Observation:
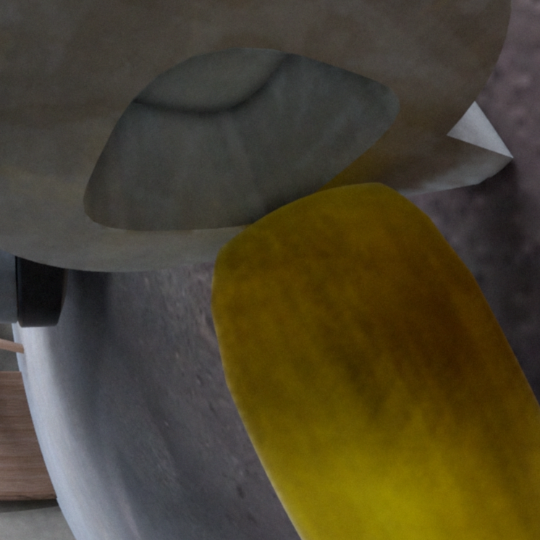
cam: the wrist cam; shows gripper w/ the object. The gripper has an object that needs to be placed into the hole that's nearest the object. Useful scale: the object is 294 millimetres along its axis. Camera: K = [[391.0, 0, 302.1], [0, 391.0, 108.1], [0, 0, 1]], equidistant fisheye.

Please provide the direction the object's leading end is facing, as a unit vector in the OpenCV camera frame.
[-0.39, -0.80, 0.45]
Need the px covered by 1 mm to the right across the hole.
9.2
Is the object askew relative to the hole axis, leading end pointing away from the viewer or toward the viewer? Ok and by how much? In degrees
Toward, 4 degrees
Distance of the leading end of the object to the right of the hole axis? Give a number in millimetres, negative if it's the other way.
4.1
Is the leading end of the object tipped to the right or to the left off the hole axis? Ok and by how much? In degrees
Left, 1 degree
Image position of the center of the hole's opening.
(245, 168)
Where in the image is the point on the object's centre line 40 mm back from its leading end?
(416, 461)
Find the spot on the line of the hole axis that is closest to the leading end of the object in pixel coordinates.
(252, 188)
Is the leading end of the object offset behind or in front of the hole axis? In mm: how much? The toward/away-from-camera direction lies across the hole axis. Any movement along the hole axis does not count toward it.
Behind, 15.3 mm
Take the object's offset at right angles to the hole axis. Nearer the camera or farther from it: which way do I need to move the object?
Nearer the camera.
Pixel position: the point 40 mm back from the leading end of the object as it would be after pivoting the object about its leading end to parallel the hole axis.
(416, 471)
